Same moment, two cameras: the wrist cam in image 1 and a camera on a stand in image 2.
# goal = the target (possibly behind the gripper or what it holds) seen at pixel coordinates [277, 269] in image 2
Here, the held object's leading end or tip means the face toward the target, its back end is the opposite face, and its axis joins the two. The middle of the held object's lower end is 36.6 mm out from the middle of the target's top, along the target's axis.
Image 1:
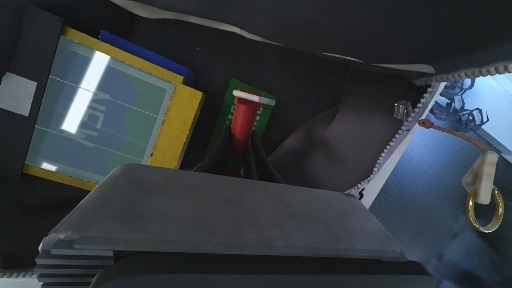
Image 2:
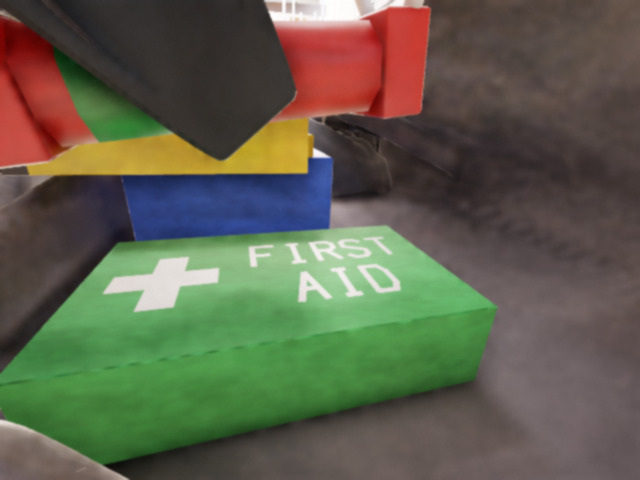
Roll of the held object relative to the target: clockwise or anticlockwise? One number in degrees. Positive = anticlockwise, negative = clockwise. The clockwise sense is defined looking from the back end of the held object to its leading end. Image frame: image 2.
8

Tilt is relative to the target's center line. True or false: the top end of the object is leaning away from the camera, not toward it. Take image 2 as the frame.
False

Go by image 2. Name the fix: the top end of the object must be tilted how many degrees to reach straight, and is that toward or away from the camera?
5 degrees away from the camera
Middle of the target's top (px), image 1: [240, 126]
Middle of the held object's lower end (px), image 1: [238, 136]
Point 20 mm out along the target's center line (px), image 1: [241, 128]
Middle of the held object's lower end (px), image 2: [237, 131]
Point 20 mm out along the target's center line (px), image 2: [275, 200]
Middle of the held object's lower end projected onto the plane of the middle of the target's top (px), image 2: [247, 268]
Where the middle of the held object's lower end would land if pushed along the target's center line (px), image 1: [236, 132]

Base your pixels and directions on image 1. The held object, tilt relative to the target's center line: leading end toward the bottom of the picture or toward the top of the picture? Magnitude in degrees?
Up, 8°

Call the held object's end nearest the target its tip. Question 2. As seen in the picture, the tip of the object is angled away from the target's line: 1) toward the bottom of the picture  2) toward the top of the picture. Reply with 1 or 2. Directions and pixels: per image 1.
2

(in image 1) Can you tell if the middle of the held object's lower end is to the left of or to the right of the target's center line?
Left
